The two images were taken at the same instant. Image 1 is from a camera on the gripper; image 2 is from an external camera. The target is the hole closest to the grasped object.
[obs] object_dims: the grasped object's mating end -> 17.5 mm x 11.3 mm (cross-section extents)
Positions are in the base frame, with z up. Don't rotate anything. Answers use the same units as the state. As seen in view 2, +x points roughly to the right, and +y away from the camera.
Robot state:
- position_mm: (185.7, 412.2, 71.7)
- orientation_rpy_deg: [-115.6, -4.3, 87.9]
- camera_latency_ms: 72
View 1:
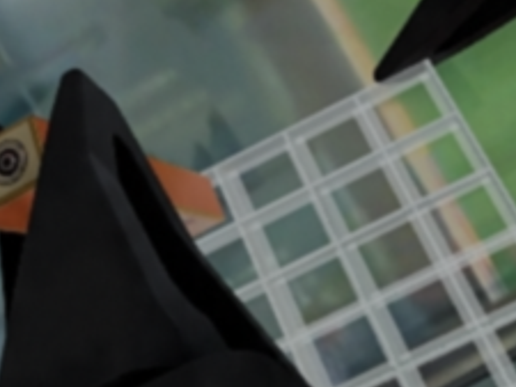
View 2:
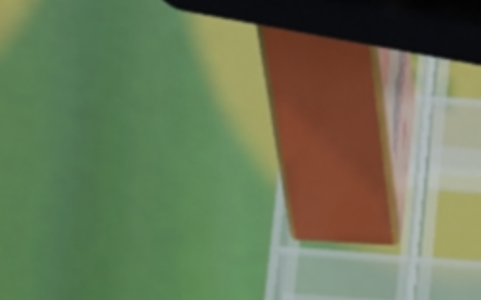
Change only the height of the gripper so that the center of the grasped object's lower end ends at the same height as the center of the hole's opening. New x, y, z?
(185.7, 412.2, 70.2)
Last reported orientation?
[-115.6, -4.3, 87.9]
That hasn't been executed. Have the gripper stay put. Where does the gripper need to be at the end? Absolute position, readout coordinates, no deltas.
(185.7, 412.2, 71.7)
